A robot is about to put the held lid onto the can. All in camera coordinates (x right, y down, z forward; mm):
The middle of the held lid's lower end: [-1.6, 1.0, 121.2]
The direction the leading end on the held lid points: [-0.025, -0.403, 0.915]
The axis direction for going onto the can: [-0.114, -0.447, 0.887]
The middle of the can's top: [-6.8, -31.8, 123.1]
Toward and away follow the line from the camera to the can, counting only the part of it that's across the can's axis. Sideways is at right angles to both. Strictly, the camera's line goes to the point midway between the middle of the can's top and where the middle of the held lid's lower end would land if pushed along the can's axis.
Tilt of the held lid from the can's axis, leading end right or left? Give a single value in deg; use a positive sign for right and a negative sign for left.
4
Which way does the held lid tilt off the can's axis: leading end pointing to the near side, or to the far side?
far side
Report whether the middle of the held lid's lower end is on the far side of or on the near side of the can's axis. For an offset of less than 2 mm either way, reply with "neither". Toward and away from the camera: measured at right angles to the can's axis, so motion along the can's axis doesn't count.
far side
